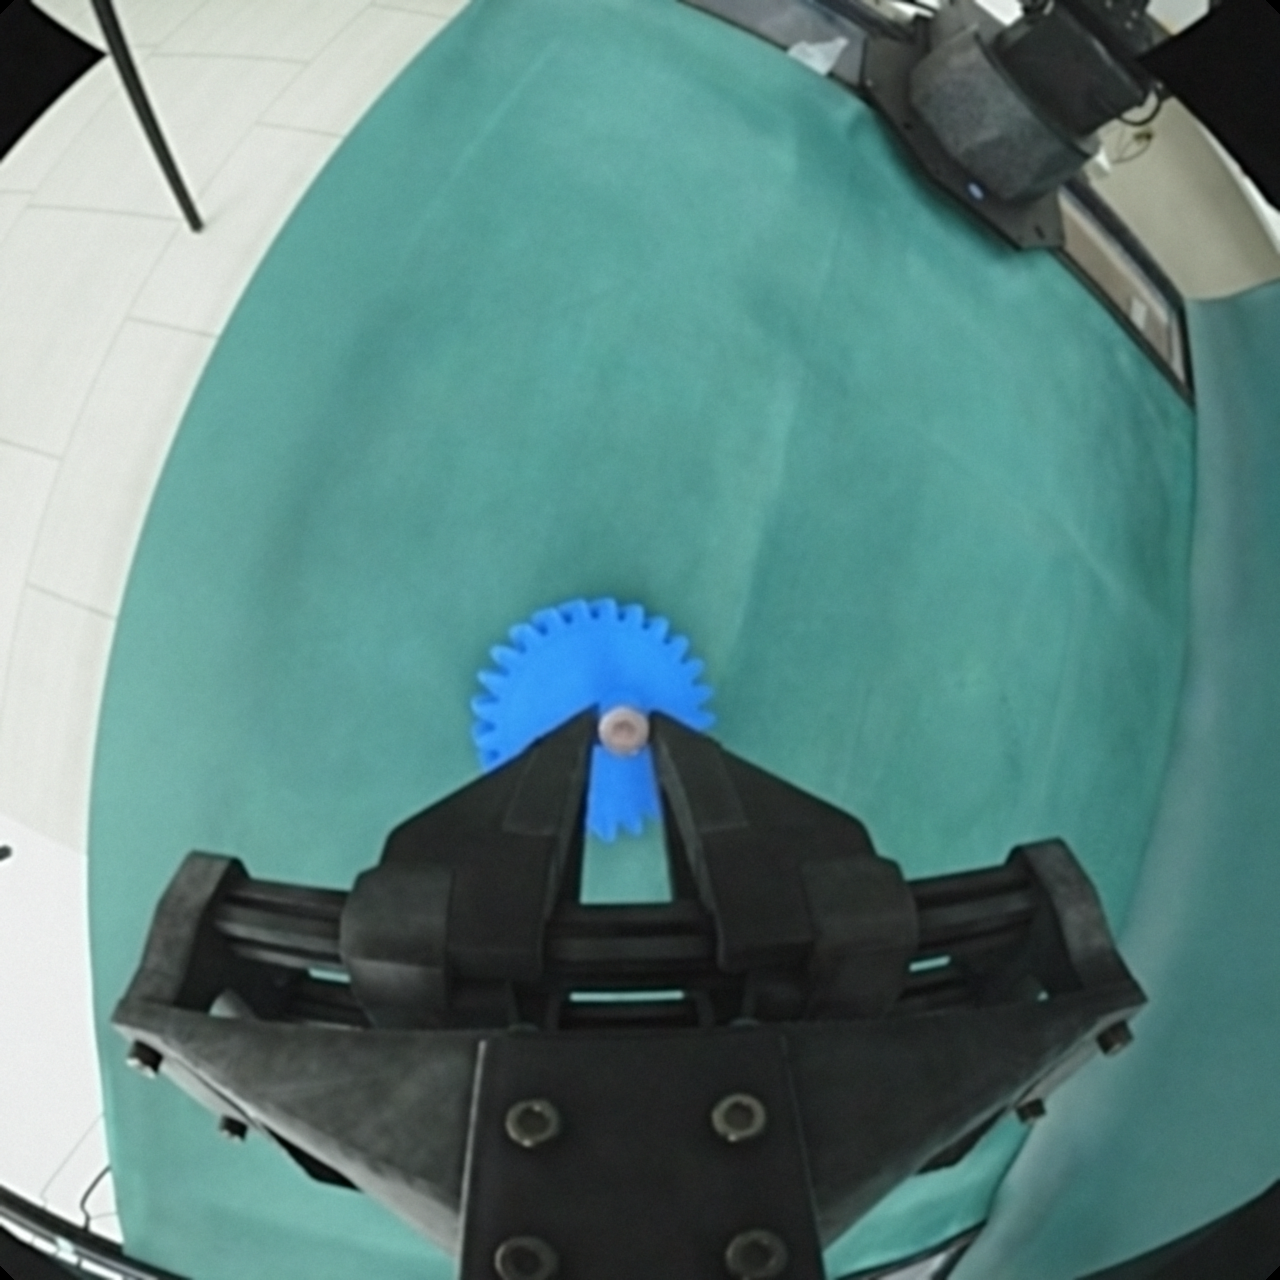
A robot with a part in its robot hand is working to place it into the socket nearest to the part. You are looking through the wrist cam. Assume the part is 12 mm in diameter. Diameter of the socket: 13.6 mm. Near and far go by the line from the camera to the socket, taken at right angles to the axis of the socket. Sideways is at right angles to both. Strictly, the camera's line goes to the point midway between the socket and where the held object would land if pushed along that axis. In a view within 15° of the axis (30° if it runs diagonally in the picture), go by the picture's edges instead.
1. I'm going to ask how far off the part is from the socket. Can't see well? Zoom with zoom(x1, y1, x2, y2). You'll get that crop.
zoom(570, 630, 720, 780)
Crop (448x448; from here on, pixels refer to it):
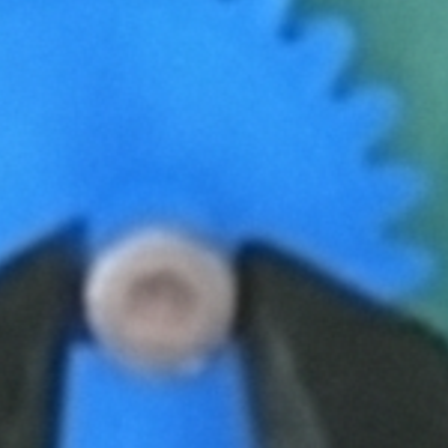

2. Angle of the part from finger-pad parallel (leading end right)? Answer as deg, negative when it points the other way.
-2

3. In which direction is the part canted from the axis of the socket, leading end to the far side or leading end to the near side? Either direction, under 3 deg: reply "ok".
far side

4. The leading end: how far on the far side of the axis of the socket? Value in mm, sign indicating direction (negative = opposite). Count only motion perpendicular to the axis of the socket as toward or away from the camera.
+0.5

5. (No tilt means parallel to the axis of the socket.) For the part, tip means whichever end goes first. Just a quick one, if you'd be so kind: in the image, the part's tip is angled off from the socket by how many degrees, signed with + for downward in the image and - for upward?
-7°

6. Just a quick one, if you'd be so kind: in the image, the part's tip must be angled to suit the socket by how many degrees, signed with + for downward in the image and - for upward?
+7°
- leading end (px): [146, 225]
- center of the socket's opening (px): [93, 280]
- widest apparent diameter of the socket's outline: 125 px
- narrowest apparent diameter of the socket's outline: 119 px
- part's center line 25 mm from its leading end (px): [154, 258]
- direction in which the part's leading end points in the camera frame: [-0.06, -0.02, 1.00]
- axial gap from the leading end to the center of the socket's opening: 8.4 mm
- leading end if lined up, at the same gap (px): [114, 290]
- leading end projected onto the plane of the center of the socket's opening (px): [125, 217]
